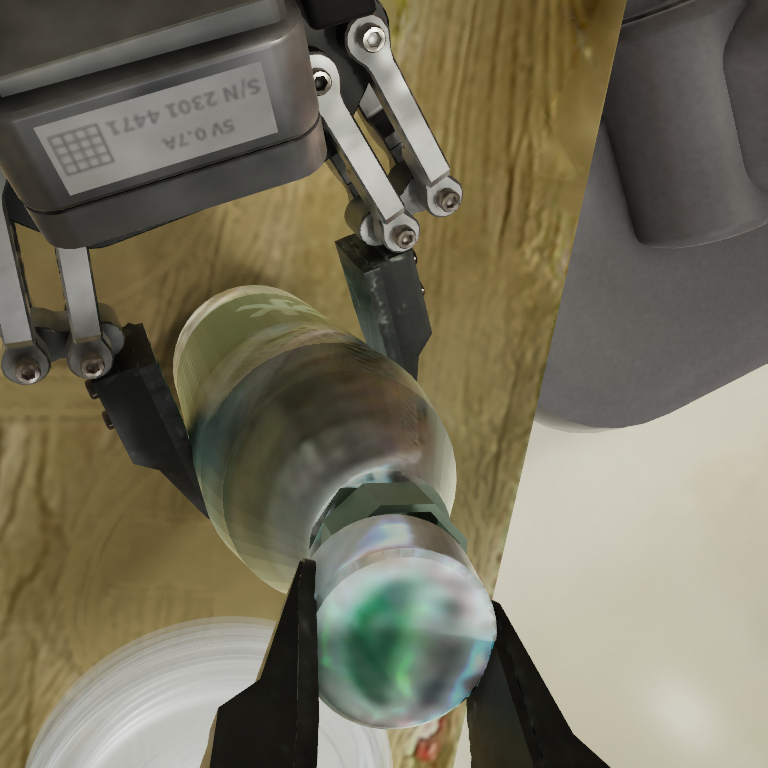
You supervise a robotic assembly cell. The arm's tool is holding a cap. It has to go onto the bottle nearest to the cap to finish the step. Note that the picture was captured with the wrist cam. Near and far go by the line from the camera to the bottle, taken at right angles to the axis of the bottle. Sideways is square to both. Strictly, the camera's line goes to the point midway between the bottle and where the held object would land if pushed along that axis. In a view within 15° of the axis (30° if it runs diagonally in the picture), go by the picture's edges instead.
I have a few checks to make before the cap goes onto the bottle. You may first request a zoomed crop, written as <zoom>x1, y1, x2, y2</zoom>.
<zoom>270, 488, 550, 768</zoom>
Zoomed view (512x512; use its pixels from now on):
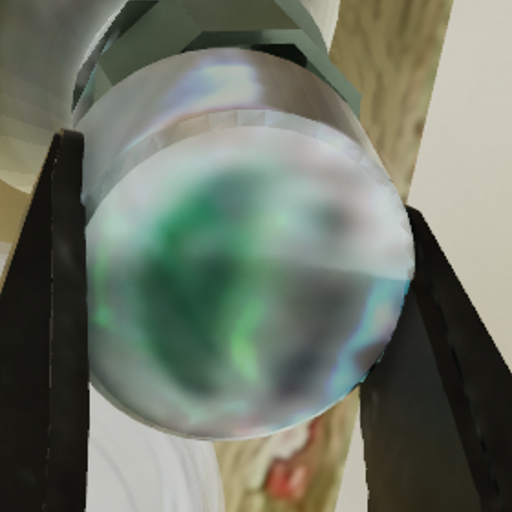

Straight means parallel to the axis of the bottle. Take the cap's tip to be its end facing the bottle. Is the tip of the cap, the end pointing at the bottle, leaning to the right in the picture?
Yes
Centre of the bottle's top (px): (241, 148)
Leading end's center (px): (214, 202)
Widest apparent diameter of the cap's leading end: 331 px
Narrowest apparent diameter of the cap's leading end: 299 px
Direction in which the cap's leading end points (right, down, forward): [-0.15, -0.25, 0.96]
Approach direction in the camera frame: [-0.29, -0.24, 0.93]
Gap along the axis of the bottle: 5.5 mm
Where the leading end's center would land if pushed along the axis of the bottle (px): (197, 174)
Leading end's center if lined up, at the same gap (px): (259, 174)
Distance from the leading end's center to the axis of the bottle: 4.8 mm
